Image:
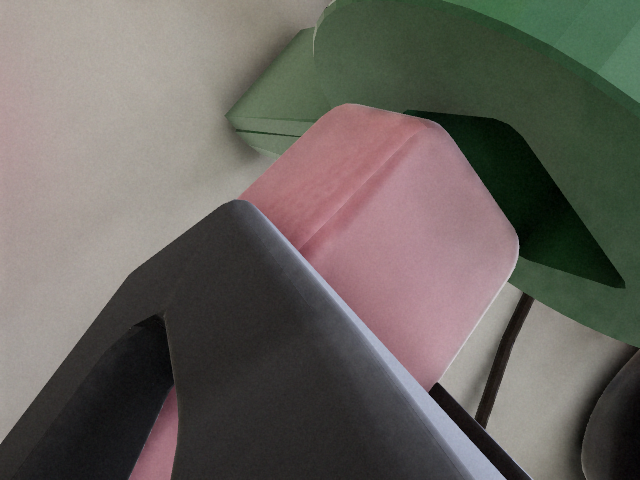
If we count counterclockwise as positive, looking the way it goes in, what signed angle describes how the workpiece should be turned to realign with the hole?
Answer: 5°
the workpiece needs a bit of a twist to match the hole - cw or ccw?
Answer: ccw
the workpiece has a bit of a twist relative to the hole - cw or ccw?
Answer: cw
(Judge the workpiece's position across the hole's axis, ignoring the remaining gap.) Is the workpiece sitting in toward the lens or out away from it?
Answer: in
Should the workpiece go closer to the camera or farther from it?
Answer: Farther
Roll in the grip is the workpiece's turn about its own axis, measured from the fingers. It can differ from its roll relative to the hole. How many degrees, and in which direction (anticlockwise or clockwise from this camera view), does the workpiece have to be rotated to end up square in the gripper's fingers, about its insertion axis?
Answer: 5°, anticlockwise
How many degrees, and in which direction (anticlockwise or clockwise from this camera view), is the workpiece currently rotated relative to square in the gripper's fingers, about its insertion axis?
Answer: 5°, clockwise
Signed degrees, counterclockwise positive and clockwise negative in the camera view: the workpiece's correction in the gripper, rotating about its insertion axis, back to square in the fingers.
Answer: 5°
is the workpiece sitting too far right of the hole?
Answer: no
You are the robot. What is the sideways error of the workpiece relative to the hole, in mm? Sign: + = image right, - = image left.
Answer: -9 mm
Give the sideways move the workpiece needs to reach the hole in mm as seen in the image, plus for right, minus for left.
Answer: +9 mm
